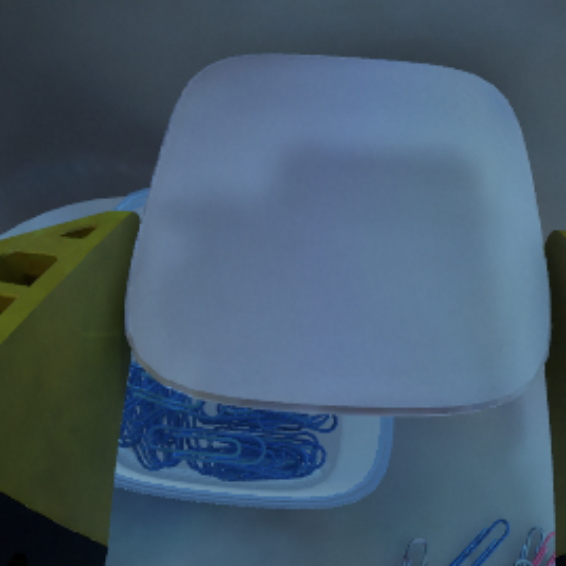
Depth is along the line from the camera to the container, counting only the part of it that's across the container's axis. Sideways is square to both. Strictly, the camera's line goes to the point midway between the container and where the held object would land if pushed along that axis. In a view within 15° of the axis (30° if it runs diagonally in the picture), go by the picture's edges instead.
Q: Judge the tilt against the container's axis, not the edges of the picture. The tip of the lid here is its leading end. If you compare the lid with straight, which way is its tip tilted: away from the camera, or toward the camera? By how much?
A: Away from the camera, 7.9 degrees

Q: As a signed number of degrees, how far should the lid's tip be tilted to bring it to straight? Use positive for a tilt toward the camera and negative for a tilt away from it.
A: +7.9°

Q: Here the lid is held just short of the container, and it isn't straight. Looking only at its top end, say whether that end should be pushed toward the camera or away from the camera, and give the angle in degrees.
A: Away from the camera, 7.9°

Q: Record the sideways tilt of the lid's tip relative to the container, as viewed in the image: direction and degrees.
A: Right, 11.1°

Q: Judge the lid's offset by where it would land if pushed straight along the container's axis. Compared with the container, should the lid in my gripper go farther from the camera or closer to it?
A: It should go closer to the camera.

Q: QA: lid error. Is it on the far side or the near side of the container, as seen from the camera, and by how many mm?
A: Far side, 24 mm

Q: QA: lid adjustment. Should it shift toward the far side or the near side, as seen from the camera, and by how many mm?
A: Near side, 24 mm

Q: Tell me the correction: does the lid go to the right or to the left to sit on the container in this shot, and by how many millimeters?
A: To the left, 9 millimeters

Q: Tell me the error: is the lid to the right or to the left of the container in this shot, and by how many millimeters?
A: To the right, 9 millimeters
